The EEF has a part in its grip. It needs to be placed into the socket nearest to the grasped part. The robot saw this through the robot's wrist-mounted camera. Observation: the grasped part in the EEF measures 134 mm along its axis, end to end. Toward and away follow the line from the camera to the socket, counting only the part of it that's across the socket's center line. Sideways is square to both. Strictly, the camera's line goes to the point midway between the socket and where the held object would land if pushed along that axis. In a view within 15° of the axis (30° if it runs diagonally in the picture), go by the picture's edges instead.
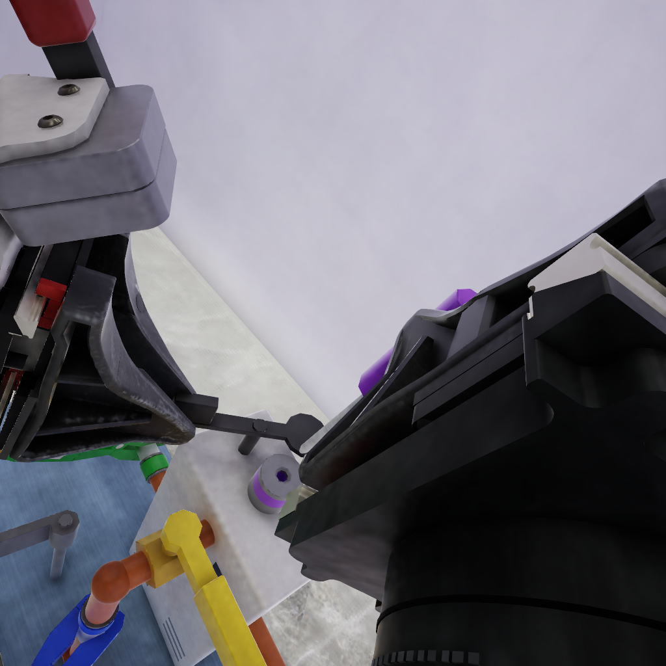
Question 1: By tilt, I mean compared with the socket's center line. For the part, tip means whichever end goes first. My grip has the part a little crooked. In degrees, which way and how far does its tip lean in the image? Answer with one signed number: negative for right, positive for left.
6°

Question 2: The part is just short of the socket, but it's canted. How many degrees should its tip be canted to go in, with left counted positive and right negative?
-6°

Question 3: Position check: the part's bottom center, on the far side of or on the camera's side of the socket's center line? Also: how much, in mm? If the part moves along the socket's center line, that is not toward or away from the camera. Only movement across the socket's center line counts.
Camera's side, 2.1 mm

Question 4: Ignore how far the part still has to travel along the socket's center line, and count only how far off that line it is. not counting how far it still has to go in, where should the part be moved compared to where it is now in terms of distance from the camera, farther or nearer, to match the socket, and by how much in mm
farther, 2.1 mm

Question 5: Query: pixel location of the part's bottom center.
(301, 451)

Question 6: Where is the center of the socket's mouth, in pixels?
(283, 474)

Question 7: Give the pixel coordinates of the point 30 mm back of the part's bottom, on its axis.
(328, 428)

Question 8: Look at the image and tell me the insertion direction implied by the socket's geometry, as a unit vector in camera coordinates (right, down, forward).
[-0.44, 0.64, 0.63]

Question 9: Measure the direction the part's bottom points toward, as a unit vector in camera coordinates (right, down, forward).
[-0.51, 0.55, 0.66]

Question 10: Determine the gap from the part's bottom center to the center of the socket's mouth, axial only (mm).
31.1 mm

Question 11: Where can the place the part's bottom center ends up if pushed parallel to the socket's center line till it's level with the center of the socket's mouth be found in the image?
(280, 476)

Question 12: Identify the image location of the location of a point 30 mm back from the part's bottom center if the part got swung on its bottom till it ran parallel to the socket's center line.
(324, 422)
